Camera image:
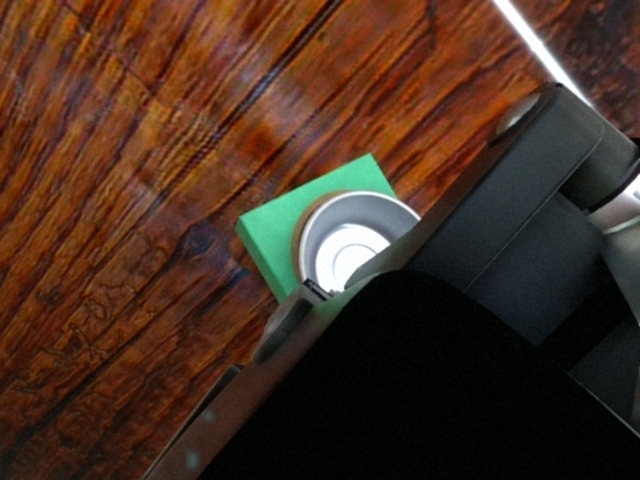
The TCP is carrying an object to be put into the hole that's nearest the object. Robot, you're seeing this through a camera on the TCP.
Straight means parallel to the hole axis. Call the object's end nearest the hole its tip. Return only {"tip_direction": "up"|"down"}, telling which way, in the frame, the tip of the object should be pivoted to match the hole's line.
{"tip_direction": "up"}
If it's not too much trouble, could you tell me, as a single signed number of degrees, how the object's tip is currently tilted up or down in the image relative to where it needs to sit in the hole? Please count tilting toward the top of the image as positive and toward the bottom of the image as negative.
-7°
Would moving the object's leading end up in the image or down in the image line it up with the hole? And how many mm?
10.2 mm up
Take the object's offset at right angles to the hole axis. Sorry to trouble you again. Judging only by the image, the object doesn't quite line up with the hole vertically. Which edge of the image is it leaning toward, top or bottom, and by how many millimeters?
Bottom, 10.2 mm
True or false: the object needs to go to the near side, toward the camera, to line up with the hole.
False
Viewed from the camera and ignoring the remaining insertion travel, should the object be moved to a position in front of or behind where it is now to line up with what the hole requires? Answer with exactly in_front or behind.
behind
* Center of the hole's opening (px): (355, 253)
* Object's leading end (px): (359, 271)
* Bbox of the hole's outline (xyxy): [297, 196, 405, 315]
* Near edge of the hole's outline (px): (300, 269)
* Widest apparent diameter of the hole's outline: 121 px
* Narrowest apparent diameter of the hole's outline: 105 px
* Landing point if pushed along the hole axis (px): (355, 272)
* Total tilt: 7 degrees
